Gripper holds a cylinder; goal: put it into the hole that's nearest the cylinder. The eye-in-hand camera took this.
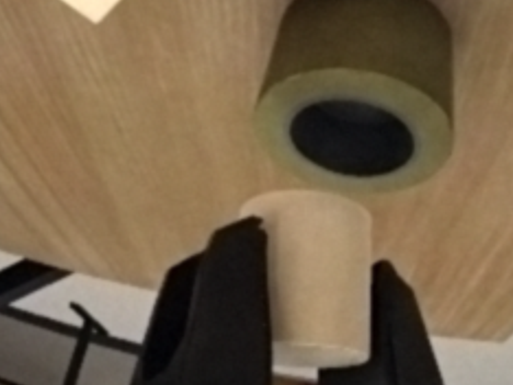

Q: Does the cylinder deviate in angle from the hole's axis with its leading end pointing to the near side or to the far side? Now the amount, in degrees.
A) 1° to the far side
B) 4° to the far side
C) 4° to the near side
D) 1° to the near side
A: C
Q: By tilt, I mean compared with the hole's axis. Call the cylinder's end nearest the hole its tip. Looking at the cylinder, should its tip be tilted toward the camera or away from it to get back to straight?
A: away
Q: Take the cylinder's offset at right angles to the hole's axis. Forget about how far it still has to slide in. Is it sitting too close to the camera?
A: Yes
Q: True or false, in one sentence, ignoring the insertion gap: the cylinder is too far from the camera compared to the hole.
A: False, it is not too far from the camera.
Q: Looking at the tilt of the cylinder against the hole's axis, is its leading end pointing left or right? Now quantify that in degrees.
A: 7° left
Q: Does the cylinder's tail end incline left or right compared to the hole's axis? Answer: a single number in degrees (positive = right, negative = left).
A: 7
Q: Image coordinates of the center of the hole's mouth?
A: x=351, y=141
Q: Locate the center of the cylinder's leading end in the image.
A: x=306, y=217
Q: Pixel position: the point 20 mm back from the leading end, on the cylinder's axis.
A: x=301, y=305
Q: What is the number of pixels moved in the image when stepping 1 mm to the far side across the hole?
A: 2.3
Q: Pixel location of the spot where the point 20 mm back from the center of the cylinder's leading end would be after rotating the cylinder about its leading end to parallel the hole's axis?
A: x=289, y=302
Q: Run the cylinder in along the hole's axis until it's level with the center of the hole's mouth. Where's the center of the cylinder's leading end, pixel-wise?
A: x=325, y=120
